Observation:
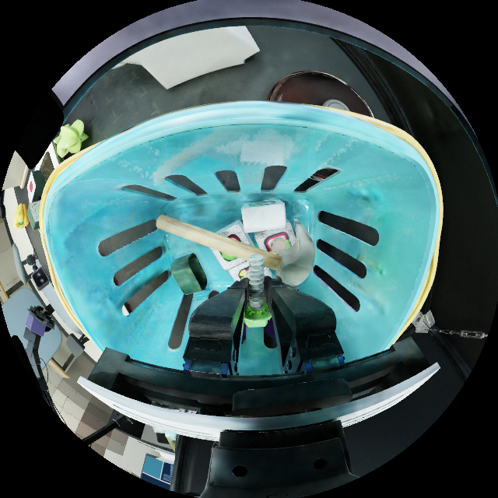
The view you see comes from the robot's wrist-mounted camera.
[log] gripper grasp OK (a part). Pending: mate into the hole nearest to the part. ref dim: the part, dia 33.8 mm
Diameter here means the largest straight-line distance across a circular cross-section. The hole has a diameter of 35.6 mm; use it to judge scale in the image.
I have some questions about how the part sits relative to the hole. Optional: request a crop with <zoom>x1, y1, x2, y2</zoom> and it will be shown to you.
<zoom>180, 200, 390, 410</zoom>
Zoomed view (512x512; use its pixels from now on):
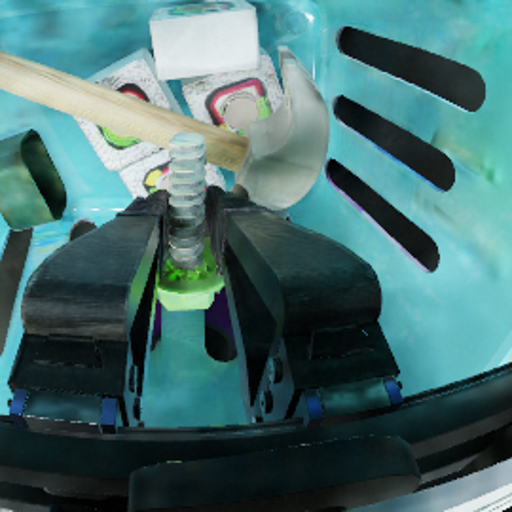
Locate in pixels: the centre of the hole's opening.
(192, 351)
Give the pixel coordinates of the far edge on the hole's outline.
(192, 324)
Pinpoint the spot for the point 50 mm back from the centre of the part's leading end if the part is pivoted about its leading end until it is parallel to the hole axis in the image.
(186, 167)
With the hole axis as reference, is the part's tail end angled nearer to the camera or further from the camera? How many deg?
Further, 2°
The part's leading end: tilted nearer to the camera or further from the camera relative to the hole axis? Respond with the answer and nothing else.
Nearer
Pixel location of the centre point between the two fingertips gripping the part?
(187, 198)
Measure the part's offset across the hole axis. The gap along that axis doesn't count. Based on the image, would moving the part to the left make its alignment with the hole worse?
Yes
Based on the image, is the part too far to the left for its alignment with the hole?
Yes
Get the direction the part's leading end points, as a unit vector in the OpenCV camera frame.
[0.01, 0.95, 0.32]
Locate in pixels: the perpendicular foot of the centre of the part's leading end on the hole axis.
(194, 263)
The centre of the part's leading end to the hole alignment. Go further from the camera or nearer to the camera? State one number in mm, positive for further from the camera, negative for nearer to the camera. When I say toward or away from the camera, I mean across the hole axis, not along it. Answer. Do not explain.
+14.0
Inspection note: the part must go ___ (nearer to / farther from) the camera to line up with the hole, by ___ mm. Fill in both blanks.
Farther from, 14.0 mm
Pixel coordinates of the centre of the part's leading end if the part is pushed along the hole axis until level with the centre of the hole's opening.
(185, 375)
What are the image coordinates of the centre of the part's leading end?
(185, 288)
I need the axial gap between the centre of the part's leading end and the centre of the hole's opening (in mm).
56.5 mm
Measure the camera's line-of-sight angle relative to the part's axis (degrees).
48°
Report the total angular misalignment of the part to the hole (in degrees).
2°
